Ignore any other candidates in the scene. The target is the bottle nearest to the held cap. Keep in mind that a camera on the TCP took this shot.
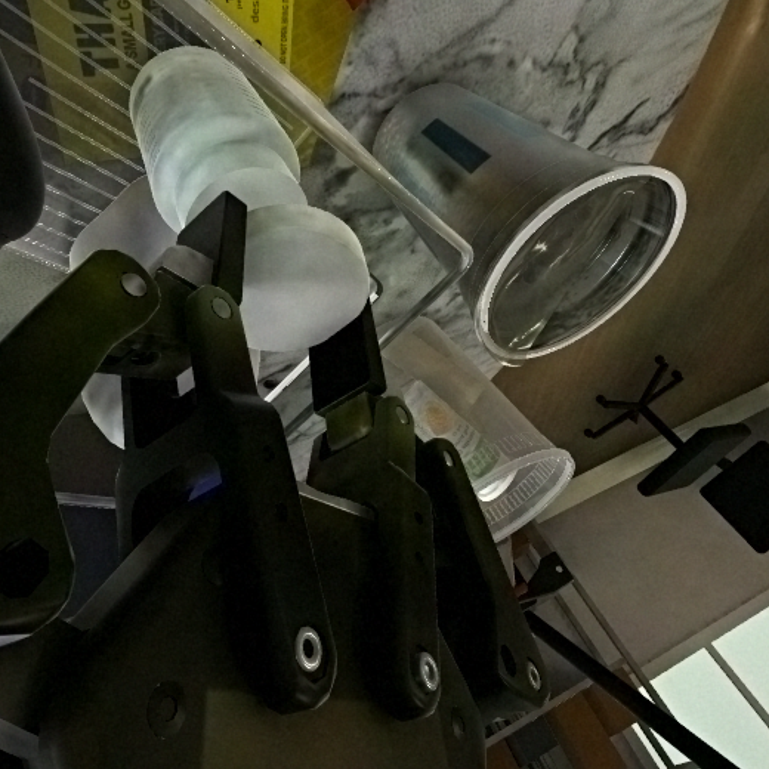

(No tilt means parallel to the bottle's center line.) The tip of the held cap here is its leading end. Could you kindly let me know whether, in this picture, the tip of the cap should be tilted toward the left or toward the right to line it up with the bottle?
The tip should be tilted toward the left.
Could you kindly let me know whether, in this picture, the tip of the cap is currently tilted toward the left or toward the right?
The tip is tilted toward the right.
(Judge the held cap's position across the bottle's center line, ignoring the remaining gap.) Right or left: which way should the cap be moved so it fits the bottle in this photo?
left
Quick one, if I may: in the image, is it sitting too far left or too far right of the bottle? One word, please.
right
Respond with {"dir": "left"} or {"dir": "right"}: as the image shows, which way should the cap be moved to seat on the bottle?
{"dir": "left"}
